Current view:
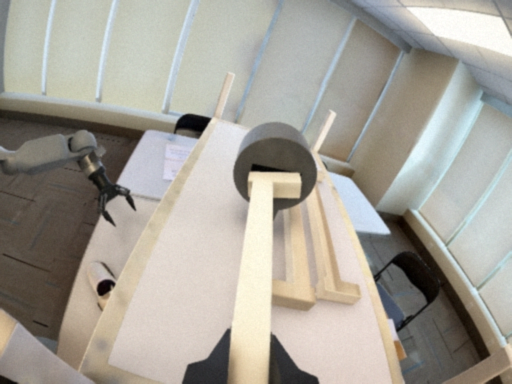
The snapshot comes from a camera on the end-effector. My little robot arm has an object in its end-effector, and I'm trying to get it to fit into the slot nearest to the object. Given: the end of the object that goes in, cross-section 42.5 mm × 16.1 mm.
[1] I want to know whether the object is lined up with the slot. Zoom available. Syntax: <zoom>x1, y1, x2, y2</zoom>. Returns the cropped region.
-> <zoom>140, 80, 420, 360</zoom>
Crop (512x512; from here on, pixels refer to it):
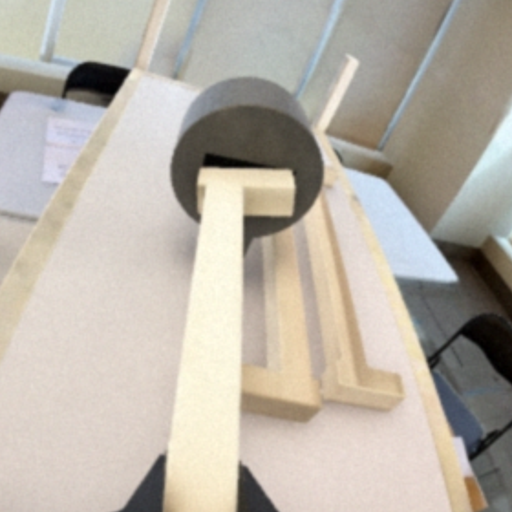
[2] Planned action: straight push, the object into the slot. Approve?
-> Not yet. Turn the object 12 degrees clockwise, as seen from its rear end. Move the object 1 mm right and 2 mm closer to the camera. Then guide it straight in.
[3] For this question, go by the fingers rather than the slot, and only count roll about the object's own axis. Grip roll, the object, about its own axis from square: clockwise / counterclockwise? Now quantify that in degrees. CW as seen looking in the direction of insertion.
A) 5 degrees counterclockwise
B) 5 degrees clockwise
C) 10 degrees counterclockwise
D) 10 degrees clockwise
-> C
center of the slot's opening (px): (247, 177)
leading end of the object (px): (245, 182)
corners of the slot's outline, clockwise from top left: (205, 152), (296, 171), (286, 201), (198, 183)
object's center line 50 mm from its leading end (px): (245, 250)
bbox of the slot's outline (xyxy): [198, 152, 296, 201]
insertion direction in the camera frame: [0.05, -0.55, 0.83]
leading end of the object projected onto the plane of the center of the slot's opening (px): (245, 182)
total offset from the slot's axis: 3 mm
